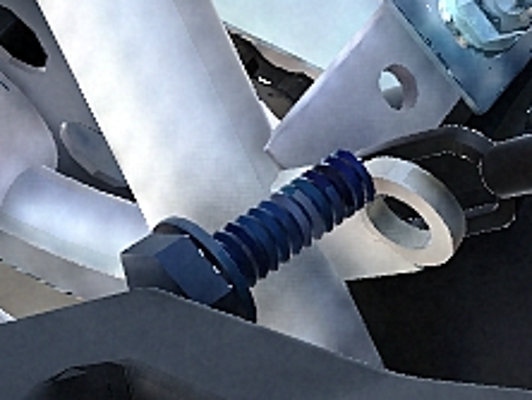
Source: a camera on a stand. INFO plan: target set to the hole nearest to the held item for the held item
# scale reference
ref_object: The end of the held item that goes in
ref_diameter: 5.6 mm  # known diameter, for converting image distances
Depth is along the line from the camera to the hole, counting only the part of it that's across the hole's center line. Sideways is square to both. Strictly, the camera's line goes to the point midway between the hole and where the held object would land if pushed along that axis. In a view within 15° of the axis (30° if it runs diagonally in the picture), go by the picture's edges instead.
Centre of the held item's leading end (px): (352, 177)
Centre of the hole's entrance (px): (398, 222)
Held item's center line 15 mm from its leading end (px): (227, 264)
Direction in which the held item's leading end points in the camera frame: [0.63, -0.53, 0.57]
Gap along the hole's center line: 2.6 mm
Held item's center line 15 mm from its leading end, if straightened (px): (260, 293)
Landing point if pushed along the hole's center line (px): (367, 158)
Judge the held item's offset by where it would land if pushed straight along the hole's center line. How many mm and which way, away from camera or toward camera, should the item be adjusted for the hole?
5.5 mm away from the camera.
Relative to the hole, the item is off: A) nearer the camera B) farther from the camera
A
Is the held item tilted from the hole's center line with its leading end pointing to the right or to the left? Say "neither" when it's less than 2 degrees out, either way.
Right
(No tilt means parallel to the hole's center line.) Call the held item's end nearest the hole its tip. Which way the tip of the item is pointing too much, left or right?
It points too much to the right.
